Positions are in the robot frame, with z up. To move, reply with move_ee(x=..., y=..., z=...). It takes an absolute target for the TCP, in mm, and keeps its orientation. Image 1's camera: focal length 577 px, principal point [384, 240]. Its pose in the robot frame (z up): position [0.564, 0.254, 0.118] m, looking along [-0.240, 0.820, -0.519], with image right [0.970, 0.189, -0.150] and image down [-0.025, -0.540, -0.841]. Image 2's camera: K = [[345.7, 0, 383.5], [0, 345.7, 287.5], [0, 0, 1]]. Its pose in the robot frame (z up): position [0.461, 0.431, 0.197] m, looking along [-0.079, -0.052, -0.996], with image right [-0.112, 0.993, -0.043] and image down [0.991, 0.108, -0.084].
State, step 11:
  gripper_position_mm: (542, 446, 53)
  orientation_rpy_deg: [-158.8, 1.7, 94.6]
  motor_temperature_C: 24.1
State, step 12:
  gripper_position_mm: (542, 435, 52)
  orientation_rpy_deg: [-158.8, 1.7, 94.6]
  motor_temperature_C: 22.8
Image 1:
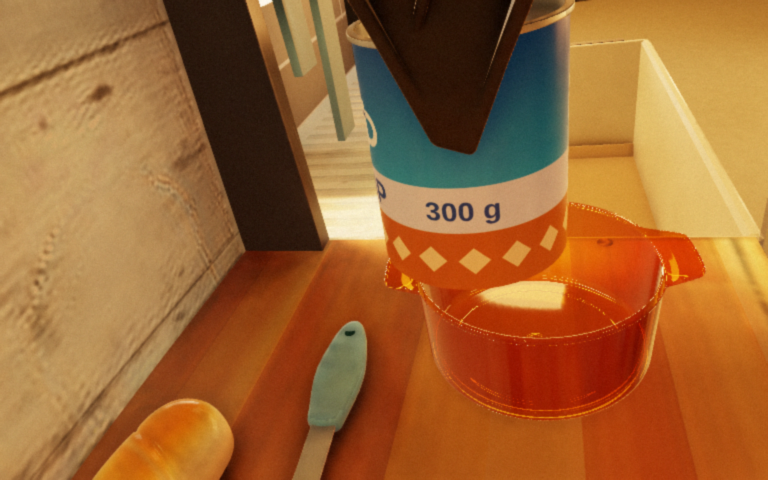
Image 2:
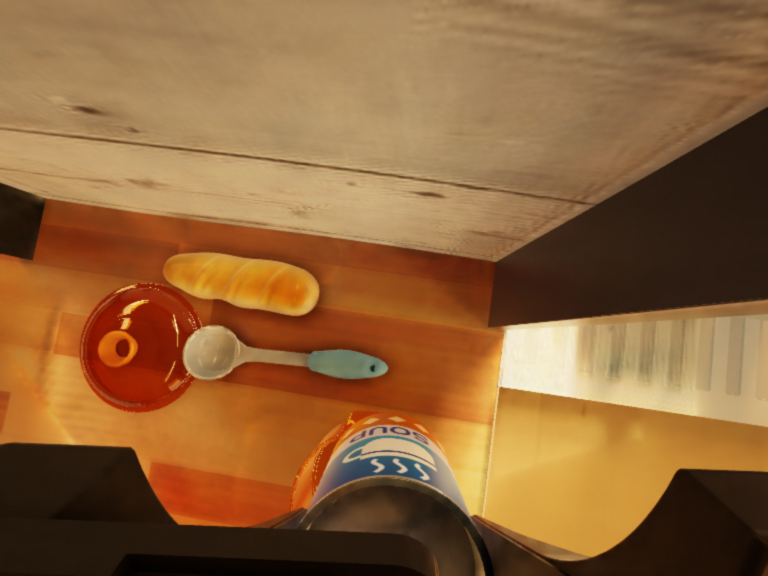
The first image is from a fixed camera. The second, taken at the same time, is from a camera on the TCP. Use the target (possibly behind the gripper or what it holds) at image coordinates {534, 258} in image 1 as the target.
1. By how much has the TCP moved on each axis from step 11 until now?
(0, -11, -1)
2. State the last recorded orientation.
[-158.8, 1.7, 94.6]
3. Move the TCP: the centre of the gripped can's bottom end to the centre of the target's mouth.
move_ee(x=563, y=425, z=49)
